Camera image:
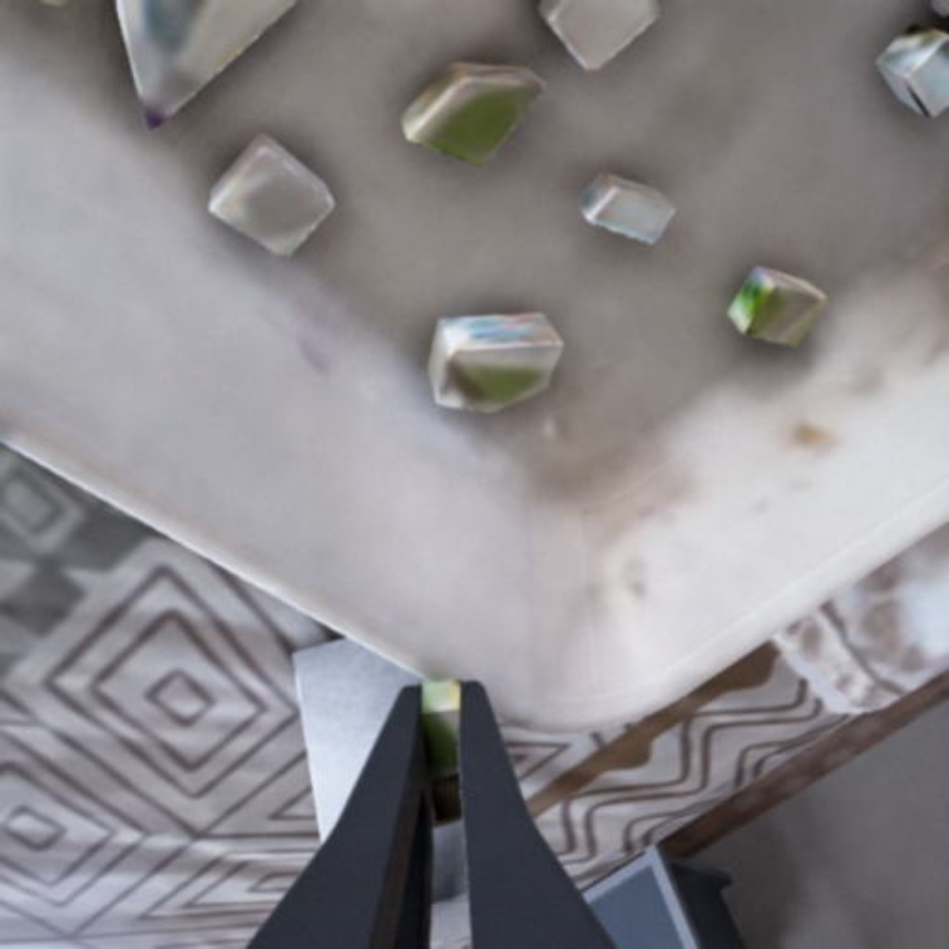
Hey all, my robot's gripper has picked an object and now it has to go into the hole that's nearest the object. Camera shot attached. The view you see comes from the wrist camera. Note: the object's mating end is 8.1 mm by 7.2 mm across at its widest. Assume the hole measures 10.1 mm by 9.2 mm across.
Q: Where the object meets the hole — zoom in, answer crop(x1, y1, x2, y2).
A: crop(340, 630, 620, 910)
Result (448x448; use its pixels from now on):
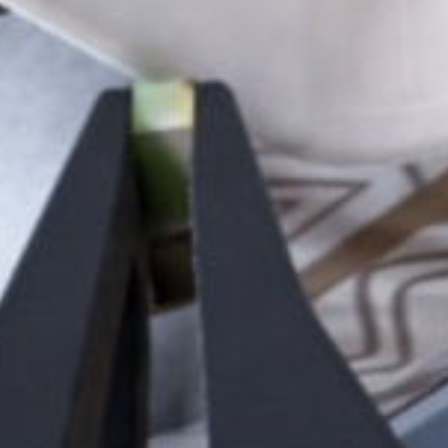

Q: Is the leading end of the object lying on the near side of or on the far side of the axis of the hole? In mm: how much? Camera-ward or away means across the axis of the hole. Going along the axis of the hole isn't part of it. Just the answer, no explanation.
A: Near side, 2.8 mm

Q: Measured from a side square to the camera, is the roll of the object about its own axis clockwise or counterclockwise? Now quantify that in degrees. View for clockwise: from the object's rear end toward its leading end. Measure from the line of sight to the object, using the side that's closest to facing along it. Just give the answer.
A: 0 degrees

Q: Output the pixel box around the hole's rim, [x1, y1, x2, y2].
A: [132, 196, 240, 307]

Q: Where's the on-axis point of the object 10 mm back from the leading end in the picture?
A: [162, 123]

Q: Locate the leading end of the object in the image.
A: [173, 208]

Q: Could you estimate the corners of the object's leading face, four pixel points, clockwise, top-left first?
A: [139, 187], [201, 177], [211, 231], [144, 241]

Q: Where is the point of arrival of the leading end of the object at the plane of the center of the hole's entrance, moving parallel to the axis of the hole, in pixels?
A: [188, 275]

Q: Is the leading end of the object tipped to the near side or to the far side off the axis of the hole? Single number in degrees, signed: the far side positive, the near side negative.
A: -22

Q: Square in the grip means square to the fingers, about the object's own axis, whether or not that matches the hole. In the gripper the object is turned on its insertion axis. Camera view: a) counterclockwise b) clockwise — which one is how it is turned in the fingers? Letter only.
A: a

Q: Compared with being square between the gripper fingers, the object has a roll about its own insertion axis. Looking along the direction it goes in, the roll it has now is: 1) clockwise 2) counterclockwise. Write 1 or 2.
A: 2

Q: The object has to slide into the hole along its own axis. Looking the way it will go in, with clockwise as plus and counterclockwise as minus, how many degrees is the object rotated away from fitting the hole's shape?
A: +7°

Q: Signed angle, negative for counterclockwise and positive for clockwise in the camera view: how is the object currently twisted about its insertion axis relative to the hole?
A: 7°

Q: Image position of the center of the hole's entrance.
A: [185, 250]

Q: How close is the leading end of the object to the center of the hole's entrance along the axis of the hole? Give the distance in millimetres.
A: 13.8 mm
